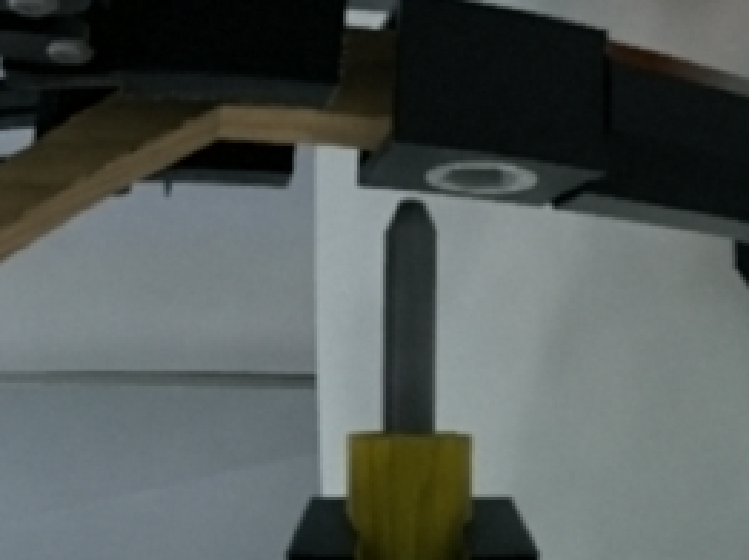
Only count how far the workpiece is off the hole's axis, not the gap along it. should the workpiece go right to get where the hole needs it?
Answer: yes
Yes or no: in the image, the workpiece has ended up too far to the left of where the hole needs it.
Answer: Yes
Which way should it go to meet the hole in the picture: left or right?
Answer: Right
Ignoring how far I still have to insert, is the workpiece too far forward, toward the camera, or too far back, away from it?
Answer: It's too far forward.
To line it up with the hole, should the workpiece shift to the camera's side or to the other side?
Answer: the other side
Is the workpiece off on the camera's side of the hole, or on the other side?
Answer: the camera's side
